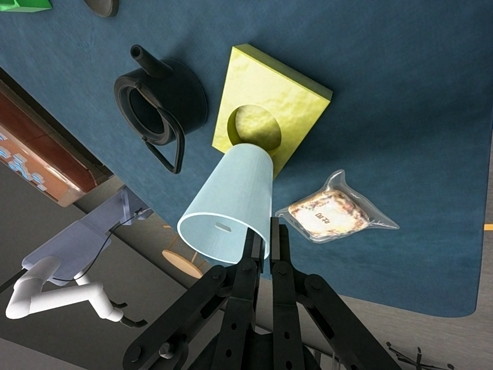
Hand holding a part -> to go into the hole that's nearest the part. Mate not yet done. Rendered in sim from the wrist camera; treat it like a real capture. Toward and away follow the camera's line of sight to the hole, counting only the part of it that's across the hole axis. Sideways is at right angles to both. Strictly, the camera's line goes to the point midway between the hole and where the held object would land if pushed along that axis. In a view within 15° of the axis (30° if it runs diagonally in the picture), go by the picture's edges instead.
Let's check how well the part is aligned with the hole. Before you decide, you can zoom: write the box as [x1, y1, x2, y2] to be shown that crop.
[150, 20, 380, 250]
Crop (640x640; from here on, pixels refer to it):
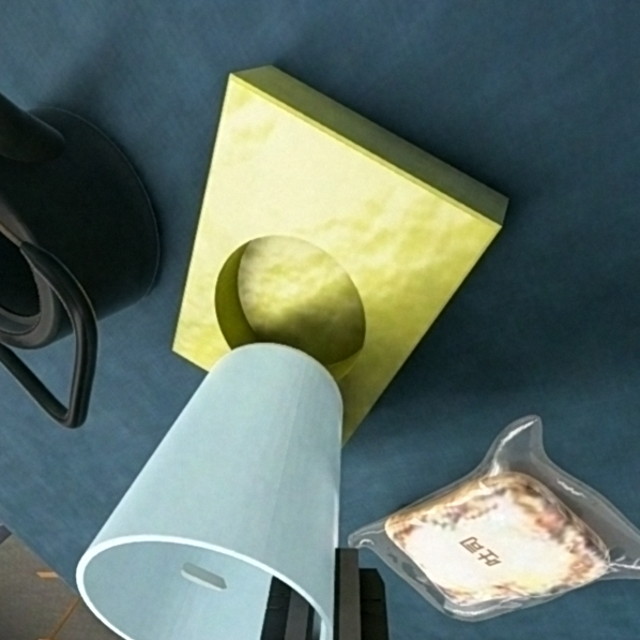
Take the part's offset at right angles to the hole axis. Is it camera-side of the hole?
No.
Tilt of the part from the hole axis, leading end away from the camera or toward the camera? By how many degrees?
7 deg away
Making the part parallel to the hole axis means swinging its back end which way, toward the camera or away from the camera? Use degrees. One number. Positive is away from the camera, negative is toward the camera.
7
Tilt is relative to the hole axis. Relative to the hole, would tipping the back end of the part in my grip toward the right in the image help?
No
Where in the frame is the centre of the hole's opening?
(285,320)
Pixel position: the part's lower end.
(272,405)
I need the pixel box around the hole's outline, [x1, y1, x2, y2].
[214, 234, 365, 390]
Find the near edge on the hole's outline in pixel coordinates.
(332,256)
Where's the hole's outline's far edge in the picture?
(250,370)
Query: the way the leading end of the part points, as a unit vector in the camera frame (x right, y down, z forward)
[0.20, -0.67, 0.71]
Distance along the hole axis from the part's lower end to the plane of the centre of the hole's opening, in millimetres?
11.4 mm
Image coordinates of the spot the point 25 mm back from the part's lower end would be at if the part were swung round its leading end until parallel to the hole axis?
(248,439)
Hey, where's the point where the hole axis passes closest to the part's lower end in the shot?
(274,333)
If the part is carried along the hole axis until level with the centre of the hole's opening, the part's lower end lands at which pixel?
(282,391)
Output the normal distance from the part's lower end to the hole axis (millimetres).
35.7
